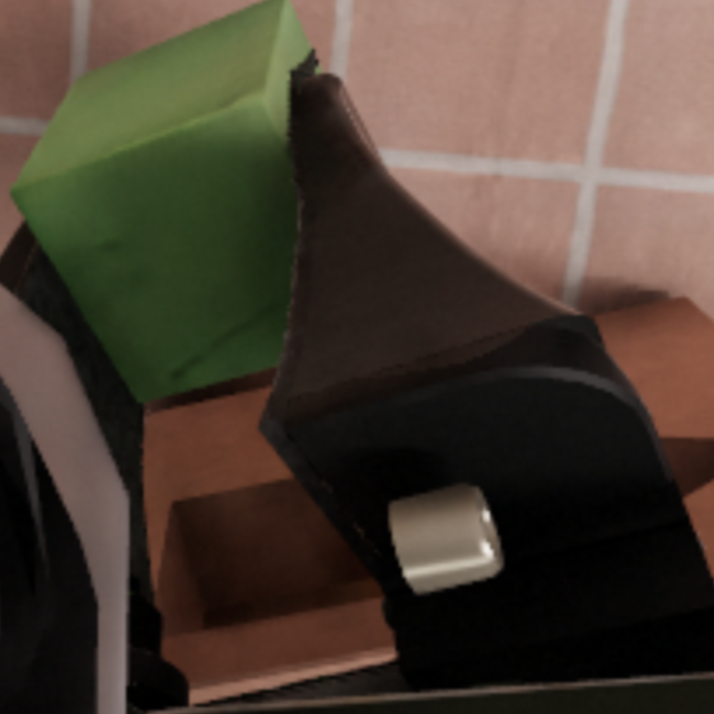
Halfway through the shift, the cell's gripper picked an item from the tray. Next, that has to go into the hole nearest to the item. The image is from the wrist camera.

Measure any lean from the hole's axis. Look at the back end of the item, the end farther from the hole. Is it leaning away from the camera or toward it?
Toward it
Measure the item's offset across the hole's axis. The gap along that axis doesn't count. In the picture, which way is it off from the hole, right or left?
right
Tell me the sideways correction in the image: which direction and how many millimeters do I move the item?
Left, 7.8 mm
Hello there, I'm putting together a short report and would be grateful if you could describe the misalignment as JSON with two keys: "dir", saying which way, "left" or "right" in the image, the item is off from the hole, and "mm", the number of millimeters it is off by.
{"dir": "right", "mm": 7.8}
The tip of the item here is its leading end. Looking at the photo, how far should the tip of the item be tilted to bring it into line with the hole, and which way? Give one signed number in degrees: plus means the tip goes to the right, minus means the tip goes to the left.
-12°
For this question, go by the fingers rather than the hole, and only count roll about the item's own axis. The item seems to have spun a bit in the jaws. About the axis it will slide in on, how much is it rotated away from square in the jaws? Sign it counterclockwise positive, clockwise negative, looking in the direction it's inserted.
-4°
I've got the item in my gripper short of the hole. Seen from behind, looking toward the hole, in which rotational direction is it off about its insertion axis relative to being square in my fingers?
Clockwise
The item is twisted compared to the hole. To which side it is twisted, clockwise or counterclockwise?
Clockwise
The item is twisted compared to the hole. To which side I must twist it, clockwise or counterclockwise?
Counterclockwise
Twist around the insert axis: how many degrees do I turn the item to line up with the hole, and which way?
11°, counterclockwise
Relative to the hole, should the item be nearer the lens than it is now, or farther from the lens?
Nearer
